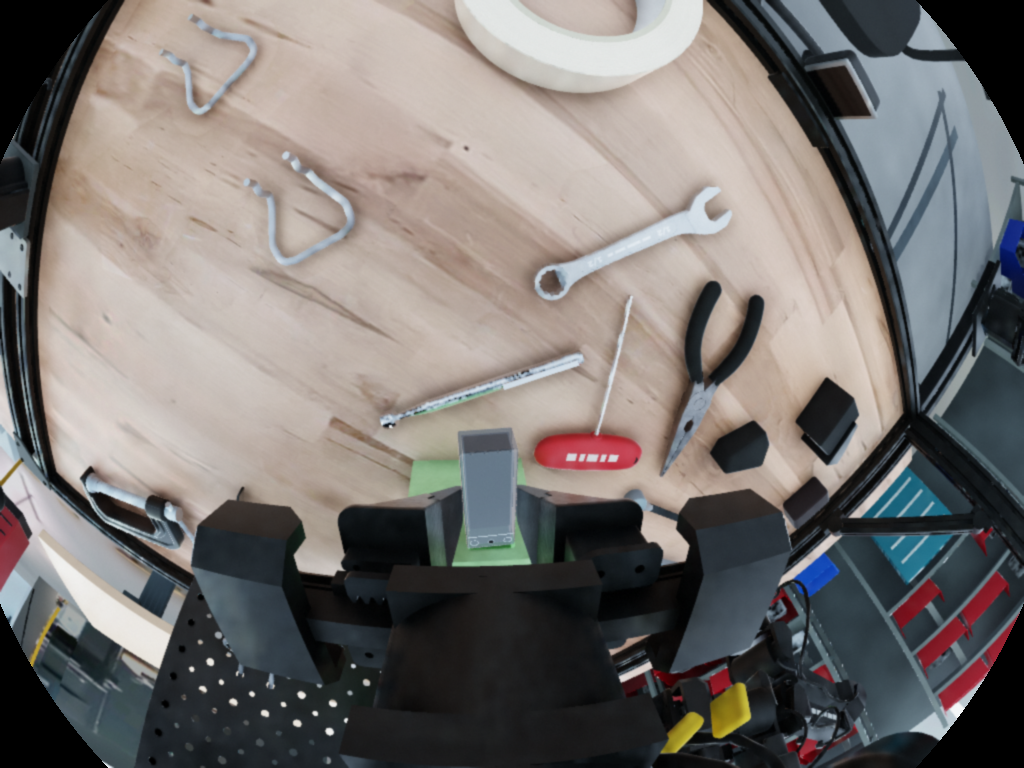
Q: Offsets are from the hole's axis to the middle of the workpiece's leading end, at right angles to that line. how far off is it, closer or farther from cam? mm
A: closer, 7.4 mm
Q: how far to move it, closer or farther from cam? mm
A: farther, 7.4 mm
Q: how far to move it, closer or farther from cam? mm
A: farther, 7.4 mm
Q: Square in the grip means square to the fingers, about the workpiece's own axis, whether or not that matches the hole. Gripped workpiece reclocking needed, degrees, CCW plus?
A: -6°
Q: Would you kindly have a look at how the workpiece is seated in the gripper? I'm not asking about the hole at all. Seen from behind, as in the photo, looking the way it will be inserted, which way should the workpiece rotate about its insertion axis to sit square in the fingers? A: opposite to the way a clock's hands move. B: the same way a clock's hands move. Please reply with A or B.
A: B
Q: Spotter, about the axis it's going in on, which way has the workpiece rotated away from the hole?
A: Counterclockwise
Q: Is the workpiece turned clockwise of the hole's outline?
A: No.
